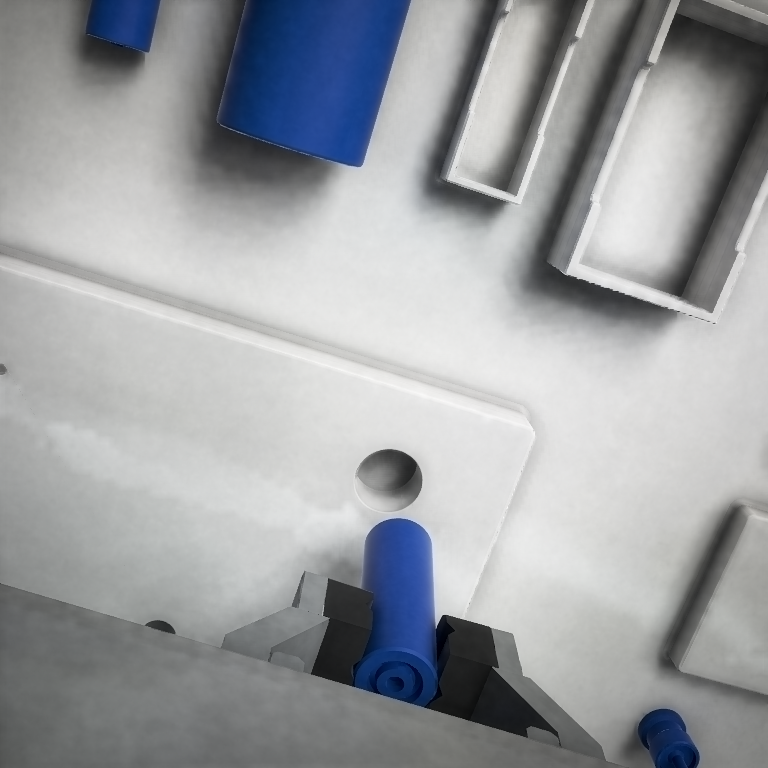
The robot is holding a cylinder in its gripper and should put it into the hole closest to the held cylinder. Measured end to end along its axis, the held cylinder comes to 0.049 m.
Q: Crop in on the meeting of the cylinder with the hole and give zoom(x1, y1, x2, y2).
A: zoom(200, 370, 560, 730)
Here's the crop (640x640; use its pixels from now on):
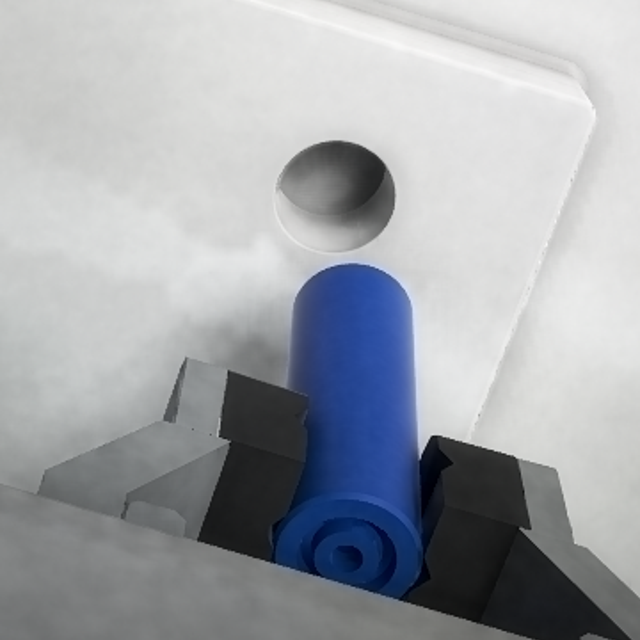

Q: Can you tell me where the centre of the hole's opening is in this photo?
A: (335,198)

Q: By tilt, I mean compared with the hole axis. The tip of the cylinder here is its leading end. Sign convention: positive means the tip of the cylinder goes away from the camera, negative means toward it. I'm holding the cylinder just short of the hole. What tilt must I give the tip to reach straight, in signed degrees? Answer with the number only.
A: 4

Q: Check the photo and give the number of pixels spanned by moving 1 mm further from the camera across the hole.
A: 6.6

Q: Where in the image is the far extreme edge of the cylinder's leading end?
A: (360,366)

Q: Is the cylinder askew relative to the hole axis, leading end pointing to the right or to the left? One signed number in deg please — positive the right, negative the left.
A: +5

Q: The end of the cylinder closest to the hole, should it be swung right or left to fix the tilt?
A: It should be swung left.

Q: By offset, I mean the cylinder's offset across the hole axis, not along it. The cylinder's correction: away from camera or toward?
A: Toward the camera.

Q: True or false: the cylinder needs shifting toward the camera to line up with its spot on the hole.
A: True

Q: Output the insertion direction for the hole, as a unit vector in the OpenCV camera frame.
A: [-0.05, -0.28, 0.96]

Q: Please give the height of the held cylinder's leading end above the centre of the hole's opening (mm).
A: 15.2 mm

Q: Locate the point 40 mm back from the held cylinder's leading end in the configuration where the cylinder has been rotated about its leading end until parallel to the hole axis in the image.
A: (376,479)

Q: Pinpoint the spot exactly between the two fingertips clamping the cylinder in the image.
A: (348,457)

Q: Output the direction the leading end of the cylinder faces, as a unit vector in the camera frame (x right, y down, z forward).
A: [0.03, -0.36, 0.93]

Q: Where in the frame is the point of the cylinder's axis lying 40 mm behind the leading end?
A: (347,503)

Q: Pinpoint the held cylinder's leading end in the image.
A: (352,315)

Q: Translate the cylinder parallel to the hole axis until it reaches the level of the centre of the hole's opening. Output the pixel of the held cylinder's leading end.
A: (345,266)
